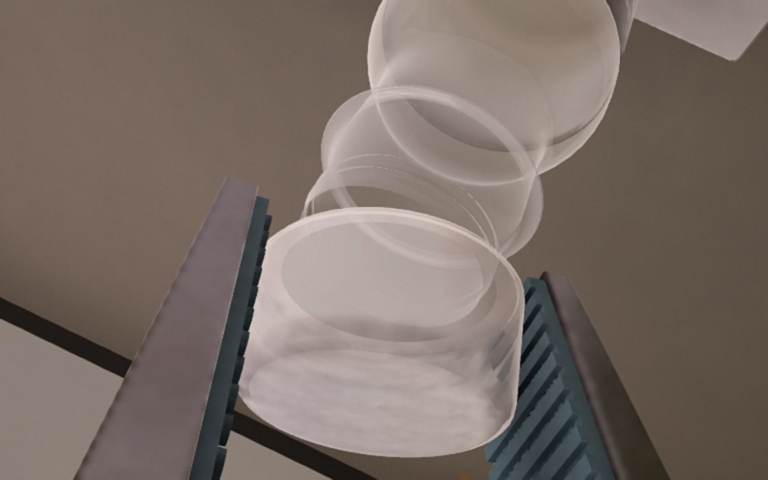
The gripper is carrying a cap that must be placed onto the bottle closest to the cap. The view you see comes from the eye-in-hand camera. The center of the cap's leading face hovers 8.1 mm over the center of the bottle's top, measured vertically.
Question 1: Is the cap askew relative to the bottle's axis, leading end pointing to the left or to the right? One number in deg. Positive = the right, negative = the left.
-15.4
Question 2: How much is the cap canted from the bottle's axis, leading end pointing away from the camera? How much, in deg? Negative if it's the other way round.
-1.7
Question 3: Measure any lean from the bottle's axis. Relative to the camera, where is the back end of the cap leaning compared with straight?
Away from the camera
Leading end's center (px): [387, 289]
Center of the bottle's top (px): [394, 249]
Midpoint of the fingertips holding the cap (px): [382, 293]
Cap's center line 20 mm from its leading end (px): [371, 408]
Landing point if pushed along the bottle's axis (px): [404, 253]
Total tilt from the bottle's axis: 15.5°
